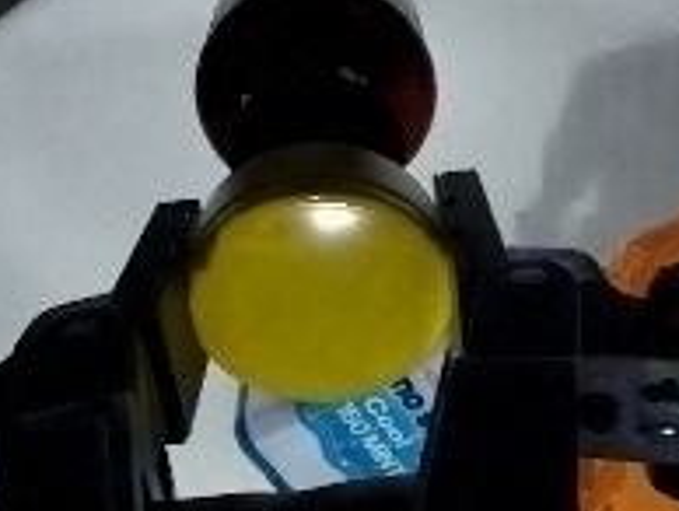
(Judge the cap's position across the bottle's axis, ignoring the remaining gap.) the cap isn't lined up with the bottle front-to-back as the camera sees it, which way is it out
back, away from the camera
